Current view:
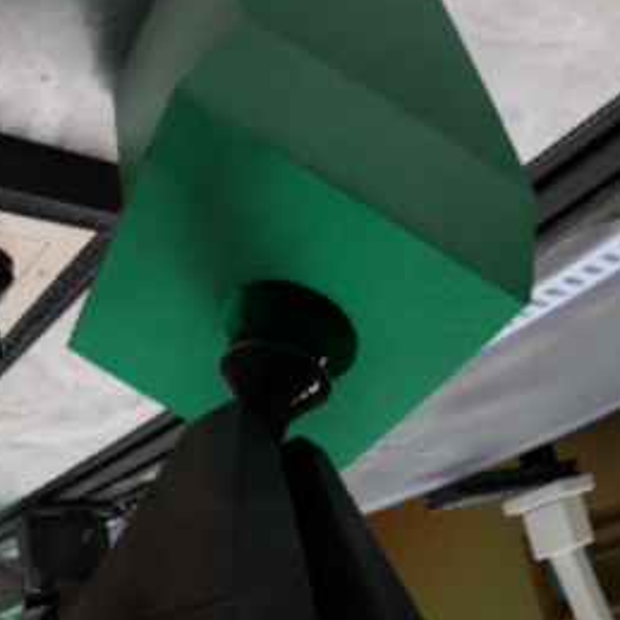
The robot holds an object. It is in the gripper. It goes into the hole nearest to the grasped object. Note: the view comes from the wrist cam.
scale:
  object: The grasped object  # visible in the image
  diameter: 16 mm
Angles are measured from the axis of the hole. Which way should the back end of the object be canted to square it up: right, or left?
It should be canted left.
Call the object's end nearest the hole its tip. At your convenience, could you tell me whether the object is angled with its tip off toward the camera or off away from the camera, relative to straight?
Toward
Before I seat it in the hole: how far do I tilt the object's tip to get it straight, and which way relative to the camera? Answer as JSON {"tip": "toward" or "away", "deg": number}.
{"tip": "away", "deg": 15}
